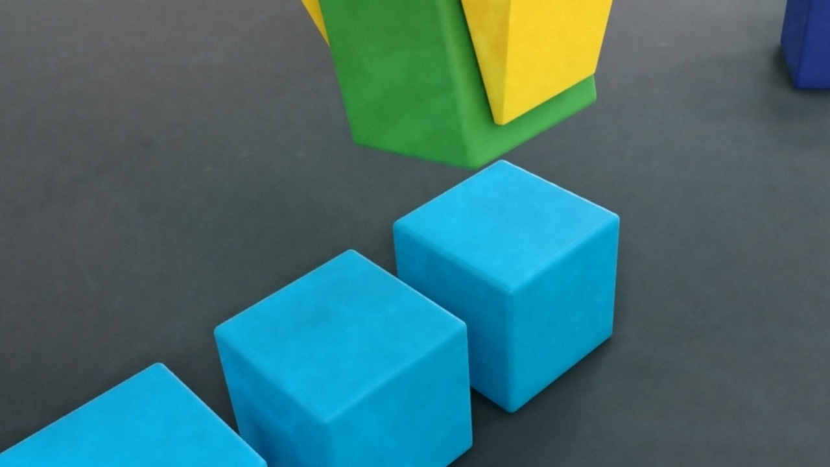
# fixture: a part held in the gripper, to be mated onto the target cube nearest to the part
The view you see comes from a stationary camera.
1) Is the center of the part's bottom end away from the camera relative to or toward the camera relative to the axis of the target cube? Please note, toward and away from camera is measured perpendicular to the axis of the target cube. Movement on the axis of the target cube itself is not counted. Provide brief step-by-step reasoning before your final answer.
Lower end at (474, 124), target cube at (505, 218)
Gap along the axis ≈ 21.1 mm
Pushed straight on, it lands at (477, 225)
Its miss has a component of 7.0 px toward the camera
Scale that way ≈ 3.22 px/mm
Offset = 7.0 / 3.22 = 2.2 mm
Final answer: Toward

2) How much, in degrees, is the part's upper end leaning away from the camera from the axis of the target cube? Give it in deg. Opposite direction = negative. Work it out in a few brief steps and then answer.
If it were straight, the part would be seen about 60° from end-on
It's seen about 70° from end-on
Its upper end leans 70 - 60 = 10° away from the camera, so its lower end points toward the camera
Final answer: 10

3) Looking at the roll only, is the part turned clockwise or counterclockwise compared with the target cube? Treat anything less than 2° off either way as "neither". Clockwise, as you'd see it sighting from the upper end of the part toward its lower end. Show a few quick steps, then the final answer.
Across its lower end, its midline runs from (409, 159) to (533, 93)
Matched to the target cube, that would run from (408, 159) to (533, 93)
So it's rolled about 1° counterclockwise
Final answer: neither

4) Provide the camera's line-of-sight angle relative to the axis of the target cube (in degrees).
54°

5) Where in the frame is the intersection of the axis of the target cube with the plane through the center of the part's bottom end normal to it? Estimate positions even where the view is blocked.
(503, 117)

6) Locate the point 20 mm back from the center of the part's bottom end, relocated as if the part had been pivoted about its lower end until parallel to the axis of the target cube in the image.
(469, 14)

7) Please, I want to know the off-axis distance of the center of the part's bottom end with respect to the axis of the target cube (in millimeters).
5.4 mm
